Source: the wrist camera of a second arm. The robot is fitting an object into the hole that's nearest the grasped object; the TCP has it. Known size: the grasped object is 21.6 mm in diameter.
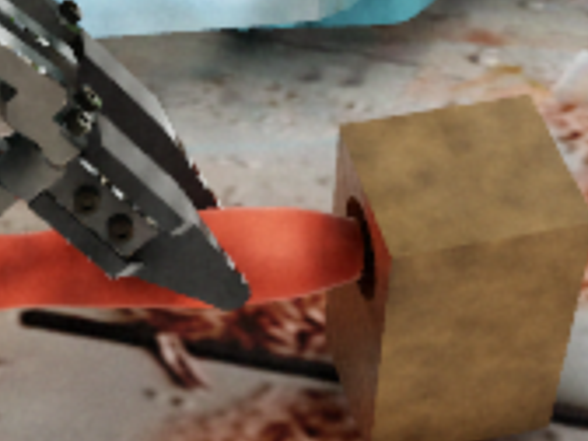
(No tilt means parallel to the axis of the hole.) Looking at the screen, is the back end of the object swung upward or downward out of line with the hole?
upward
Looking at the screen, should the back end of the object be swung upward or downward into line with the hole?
downward
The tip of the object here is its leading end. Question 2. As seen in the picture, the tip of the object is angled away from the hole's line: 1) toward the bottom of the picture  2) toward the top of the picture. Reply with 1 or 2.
1
